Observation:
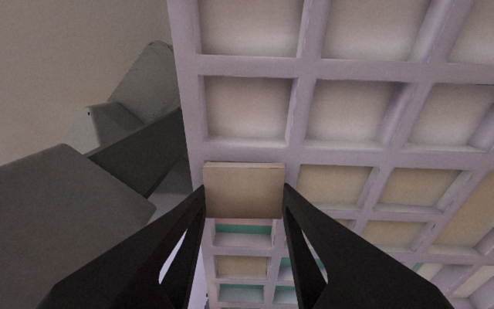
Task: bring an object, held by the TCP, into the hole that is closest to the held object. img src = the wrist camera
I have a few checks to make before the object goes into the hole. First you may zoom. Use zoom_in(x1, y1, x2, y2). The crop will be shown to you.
zoom_in(180, 100, 330, 250)
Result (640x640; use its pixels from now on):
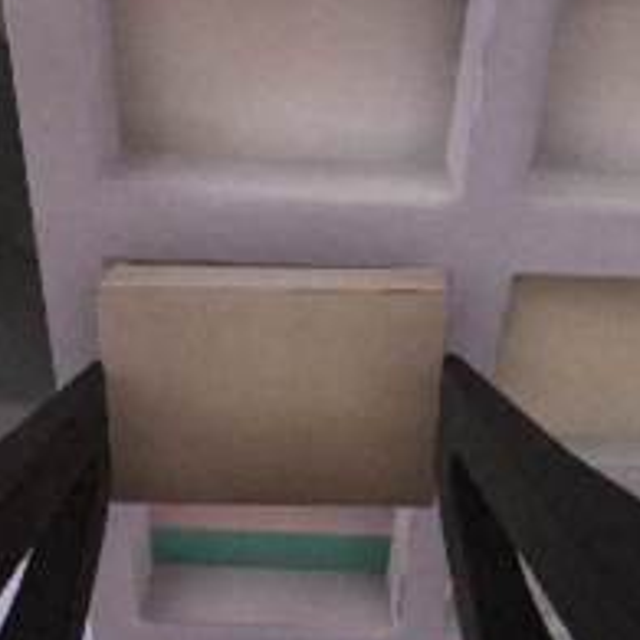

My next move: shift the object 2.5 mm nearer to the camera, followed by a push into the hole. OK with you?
Not yet. That move goes the wrong way. Swing the object's back end 11° further from the camera, pivoting on its leading end. Shift the object 2.5 mm further from the camera. Then guide it straight in.

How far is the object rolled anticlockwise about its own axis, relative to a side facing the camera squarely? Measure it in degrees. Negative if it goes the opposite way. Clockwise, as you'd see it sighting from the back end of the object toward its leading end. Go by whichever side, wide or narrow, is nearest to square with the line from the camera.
3

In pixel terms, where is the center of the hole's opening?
x=275, y=366

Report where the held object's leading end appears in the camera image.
x=274, y=373

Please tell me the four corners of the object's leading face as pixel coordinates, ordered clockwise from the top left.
x=112, y=265, x=437, y=268, x=423, y=472, x=124, y=468

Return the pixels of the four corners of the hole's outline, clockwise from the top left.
x=105, y=257, x=451, y=270, x=422, y=460, x=123, y=448

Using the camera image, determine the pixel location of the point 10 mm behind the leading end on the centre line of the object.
x=272, y=402

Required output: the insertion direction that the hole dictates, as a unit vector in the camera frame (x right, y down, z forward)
[0.02, -0.44, 0.90]

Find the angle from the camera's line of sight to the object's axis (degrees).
27°

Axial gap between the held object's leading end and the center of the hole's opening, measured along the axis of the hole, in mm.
5.0 mm

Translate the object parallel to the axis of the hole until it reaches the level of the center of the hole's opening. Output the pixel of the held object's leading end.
x=275, y=355

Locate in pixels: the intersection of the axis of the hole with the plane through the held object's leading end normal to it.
x=274, y=384

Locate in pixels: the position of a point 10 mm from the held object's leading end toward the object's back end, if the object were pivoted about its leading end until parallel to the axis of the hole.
x=271, y=413

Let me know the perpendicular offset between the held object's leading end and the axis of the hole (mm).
2.5 mm
